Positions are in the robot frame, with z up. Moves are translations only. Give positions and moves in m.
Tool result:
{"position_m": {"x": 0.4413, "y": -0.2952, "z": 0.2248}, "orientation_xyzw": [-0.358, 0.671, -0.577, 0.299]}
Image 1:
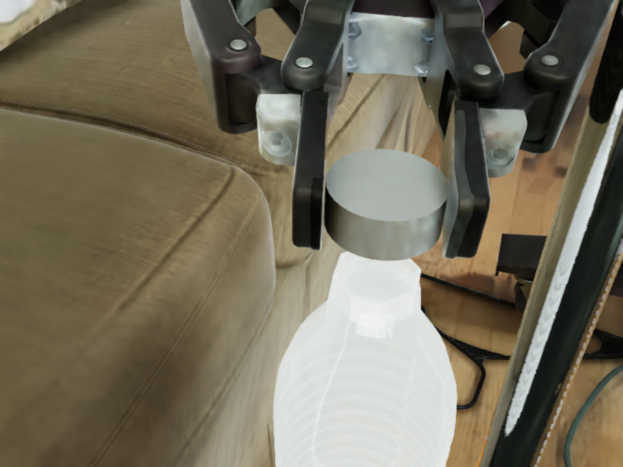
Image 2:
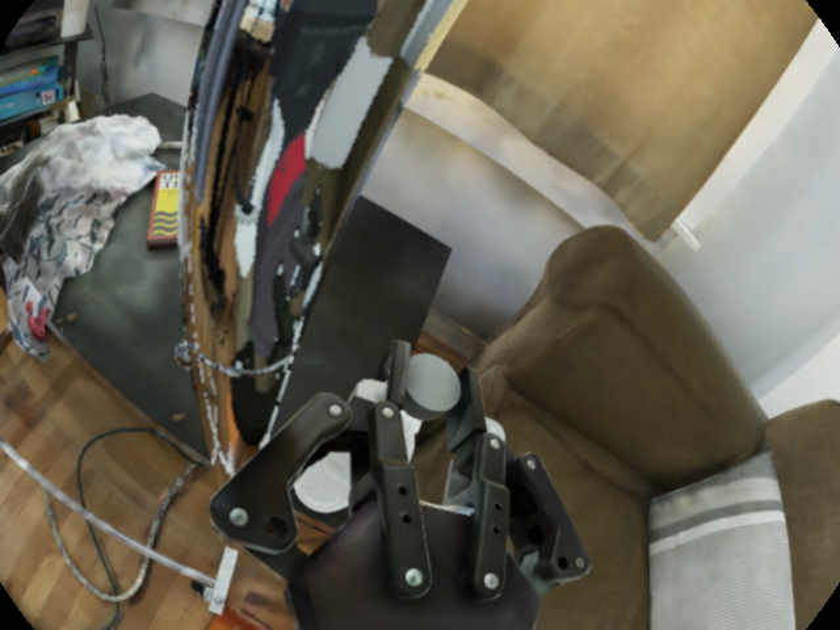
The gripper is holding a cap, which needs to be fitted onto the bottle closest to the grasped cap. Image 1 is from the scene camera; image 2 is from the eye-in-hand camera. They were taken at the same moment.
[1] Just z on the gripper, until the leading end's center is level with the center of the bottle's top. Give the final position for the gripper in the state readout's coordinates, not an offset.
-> {"x": 0.4413, "y": -0.2952, "z": 0.2038}

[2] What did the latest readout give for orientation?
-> [-0.358, 0.671, -0.577, 0.299]

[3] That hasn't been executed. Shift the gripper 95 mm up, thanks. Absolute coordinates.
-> {"x": 0.4413, "y": -0.2952, "z": 0.3198}
